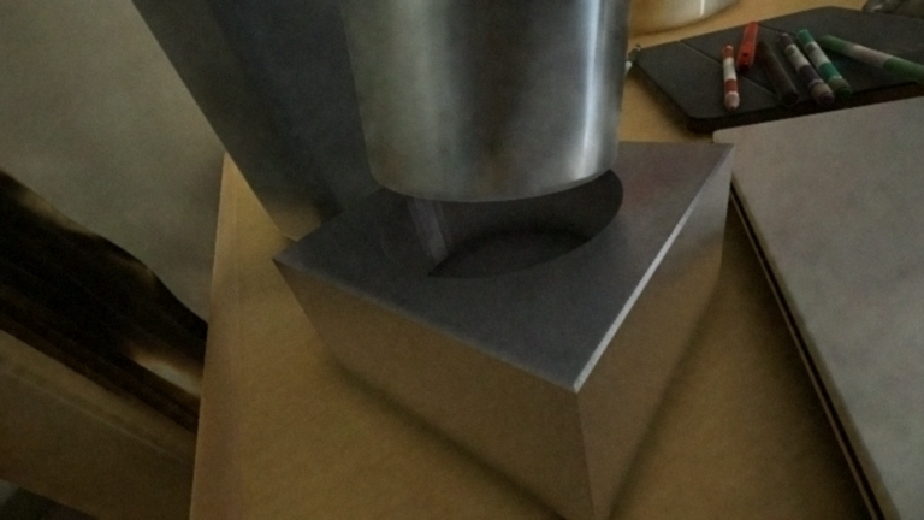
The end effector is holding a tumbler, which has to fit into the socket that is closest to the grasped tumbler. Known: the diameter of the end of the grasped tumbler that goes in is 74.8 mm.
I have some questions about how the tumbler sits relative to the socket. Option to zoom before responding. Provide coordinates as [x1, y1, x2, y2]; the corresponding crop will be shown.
[380, 0, 840, 460]
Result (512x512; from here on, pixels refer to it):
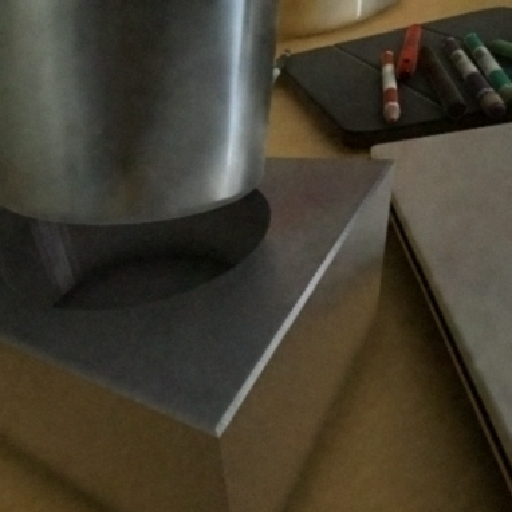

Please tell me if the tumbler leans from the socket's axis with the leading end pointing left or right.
left

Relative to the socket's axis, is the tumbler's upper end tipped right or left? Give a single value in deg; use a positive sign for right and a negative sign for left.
+10

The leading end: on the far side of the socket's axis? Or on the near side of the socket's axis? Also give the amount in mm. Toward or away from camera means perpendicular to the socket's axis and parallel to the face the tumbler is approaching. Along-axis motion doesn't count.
far side, 1.0 mm

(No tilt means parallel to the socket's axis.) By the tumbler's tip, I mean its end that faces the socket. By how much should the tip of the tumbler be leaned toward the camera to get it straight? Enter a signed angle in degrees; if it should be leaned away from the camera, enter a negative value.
-5°

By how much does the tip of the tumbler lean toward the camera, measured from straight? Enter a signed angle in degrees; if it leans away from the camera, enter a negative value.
5°
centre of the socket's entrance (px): (128, 226)
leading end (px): (123, 179)
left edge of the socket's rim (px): (2, 256)
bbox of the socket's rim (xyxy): [1, 171, 270, 309]
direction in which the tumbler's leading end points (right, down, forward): [0.08, 0.87, 0.48]
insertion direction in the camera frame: [0.24, 0.80, 0.54]
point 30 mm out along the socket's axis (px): (105, 126)
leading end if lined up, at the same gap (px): (118, 182)
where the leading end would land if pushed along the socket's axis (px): (133, 223)
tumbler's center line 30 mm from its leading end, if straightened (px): (98, 66)
